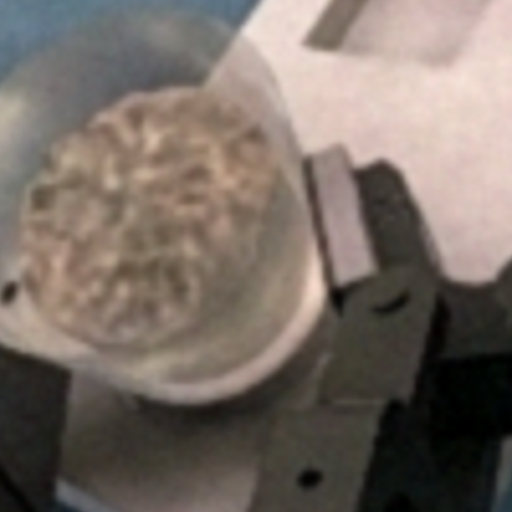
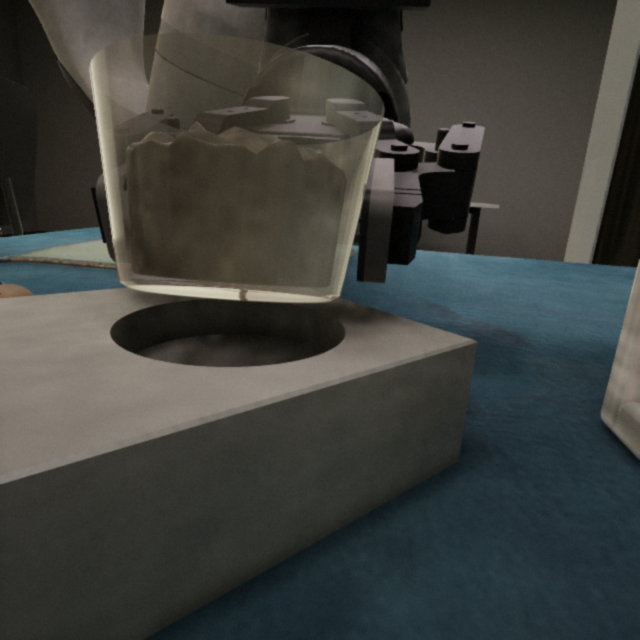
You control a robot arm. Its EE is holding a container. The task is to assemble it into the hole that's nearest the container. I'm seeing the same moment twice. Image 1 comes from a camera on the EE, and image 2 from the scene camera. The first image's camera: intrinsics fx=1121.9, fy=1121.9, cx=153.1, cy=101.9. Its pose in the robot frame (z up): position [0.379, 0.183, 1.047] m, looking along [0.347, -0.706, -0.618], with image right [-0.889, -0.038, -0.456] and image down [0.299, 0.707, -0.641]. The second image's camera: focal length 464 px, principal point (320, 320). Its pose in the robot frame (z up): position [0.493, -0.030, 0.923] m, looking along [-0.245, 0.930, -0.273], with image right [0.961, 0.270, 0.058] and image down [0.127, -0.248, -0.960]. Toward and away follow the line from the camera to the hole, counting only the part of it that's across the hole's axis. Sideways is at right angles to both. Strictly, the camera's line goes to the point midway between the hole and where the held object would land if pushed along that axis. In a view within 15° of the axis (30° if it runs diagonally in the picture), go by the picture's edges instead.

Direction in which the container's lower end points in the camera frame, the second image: [-0.08, 0.99, 0.10]
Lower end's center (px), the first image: (205, 274)
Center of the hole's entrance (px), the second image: (233, 324)
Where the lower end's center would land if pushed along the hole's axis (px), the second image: (233, 324)
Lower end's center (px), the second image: (233, 293)
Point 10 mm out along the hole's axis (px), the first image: (199, 265)
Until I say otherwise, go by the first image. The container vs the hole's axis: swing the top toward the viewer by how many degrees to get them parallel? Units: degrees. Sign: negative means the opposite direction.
-9.4
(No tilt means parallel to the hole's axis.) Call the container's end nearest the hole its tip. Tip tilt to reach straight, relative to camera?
9.4° toward the camera.
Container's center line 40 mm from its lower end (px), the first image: (101, 168)
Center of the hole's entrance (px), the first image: (223, 295)
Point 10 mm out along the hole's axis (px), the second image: (233, 281)
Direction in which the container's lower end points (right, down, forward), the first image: [0.43, 0.52, 0.74]
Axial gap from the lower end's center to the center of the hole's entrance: 7.3 mm
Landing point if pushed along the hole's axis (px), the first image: (222, 296)
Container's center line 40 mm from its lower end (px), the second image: (244, 106)
